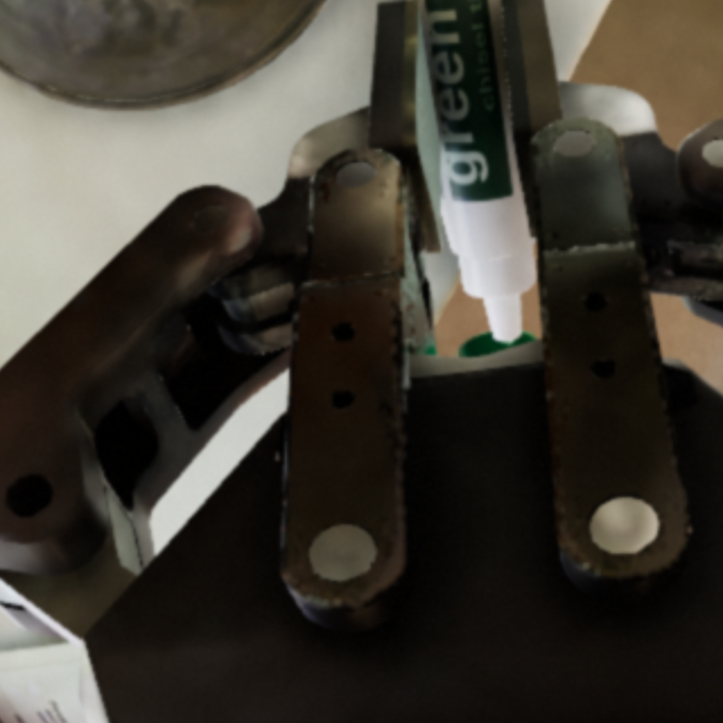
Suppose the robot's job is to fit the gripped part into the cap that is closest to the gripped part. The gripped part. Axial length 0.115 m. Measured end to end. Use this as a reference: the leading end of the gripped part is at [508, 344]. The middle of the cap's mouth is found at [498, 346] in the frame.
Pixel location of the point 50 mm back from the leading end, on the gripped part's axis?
[472, 76]
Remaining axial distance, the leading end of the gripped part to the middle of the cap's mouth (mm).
1 mm
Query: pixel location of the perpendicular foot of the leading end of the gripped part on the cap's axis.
[497, 340]
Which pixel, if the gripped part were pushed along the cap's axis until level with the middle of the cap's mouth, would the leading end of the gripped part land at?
[509, 350]
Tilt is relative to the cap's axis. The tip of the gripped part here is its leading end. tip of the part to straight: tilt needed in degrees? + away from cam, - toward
-2°
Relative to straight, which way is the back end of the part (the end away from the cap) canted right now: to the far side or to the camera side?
Camera side
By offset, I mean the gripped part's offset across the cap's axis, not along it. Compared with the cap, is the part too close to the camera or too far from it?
Too close
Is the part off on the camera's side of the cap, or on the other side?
the camera's side
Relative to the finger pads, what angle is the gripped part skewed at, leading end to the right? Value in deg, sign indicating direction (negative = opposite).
0
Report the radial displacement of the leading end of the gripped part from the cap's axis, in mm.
3 mm
